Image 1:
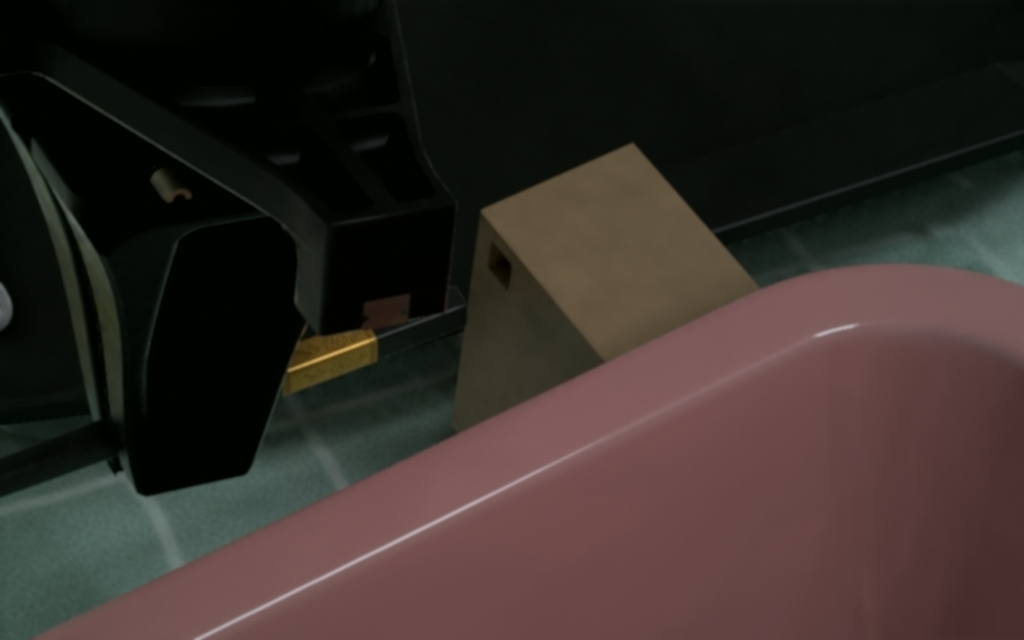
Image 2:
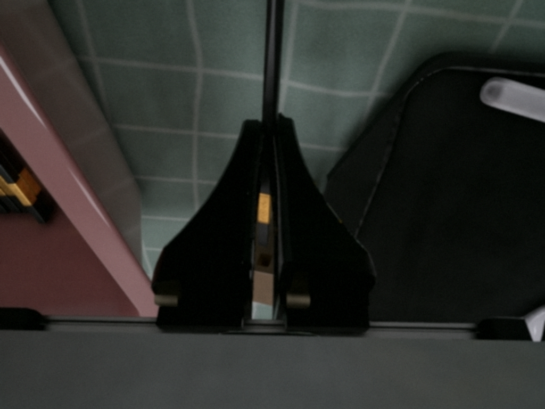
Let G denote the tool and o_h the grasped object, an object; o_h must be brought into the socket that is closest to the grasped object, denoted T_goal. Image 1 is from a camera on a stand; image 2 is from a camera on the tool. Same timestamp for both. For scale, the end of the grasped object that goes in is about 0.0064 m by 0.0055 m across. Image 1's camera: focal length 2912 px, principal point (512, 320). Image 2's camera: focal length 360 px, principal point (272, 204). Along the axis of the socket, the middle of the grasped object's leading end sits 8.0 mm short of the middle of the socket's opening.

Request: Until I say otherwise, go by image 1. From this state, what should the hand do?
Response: Tilt the object's back end 4 degrees down in the image and 6 degrees closer to the camera, pivoting on its leading end. Move the object 3.6 mm up in the image and 3.8 mm closer to the camera. Then guide it straight in.
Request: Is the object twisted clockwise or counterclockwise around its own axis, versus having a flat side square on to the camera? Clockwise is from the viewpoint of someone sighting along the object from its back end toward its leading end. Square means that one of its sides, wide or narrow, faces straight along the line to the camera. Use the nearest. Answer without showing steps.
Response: Counterclockwise
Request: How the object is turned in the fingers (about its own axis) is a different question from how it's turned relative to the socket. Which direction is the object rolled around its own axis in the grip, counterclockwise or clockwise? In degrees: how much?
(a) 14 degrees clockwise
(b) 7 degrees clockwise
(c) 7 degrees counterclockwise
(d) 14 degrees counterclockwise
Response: a
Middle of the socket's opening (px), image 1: (499, 266)
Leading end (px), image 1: (462, 305)
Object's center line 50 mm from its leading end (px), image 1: (201, 402)
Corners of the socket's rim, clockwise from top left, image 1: (491, 239), (512, 265), (508, 292), (487, 266)
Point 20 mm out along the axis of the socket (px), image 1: (404, 309)
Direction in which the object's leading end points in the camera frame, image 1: [0.89, -0.34, 0.31]
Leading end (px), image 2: (263, 242)
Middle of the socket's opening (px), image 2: (264, 260)
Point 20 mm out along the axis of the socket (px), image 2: (260, 235)
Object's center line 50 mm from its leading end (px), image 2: (267, 164)
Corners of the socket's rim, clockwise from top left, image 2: (260, 252), (272, 255), (268, 267), (255, 264)
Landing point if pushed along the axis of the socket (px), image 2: (265, 251)
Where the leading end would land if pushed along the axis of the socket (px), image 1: (500, 288)
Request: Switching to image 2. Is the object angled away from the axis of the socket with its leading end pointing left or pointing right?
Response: Left
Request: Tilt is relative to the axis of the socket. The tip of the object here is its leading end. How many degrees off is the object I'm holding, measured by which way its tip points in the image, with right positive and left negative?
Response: -7°
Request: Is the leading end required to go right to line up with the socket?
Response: No
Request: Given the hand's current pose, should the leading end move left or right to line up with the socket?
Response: Left
